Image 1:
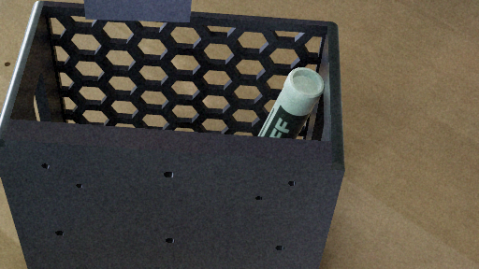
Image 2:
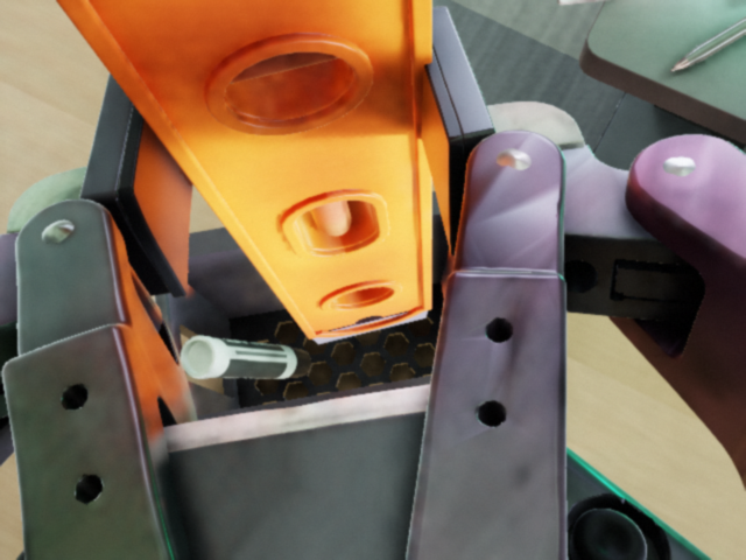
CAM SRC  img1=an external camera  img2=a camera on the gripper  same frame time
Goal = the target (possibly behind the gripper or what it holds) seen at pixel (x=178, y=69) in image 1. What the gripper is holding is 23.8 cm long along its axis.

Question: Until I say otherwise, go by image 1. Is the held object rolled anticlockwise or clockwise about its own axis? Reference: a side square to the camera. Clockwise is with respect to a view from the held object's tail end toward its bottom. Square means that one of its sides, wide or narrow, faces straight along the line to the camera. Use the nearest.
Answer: Clockwise
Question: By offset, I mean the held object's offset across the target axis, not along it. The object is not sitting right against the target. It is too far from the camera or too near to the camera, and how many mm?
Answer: Too far from the camera, by 13 mm.
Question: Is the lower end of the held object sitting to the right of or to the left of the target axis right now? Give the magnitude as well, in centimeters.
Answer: 1.6 cm left
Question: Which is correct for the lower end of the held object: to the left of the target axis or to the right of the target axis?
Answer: Left
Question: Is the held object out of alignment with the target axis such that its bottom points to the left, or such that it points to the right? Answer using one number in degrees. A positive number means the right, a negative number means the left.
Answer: 0
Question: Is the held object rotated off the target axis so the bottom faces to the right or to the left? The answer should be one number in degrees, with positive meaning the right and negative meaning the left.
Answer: 0
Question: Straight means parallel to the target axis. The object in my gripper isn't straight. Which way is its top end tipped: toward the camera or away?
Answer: Toward the camera.
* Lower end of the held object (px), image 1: (137, 13)
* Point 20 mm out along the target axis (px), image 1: (178, 34)
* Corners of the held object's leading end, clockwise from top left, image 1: (85, 4), (190, 7), (189, 22), (82, 19)
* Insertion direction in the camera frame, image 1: [-0.06, 0.63, 0.78]
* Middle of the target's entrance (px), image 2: (322, 312)
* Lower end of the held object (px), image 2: (368, 320)
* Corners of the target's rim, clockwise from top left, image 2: (161, 261), (459, 210), (491, 365), (177, 419)
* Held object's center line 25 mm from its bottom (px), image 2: (364, 305)
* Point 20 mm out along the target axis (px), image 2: (317, 302)
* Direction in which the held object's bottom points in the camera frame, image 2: [0.04, 0.26, 0.97]
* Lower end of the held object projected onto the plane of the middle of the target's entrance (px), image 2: (369, 329)
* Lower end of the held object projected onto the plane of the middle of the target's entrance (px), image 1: (139, 48)
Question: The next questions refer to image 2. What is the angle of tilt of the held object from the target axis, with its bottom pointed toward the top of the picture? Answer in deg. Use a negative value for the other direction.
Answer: -1
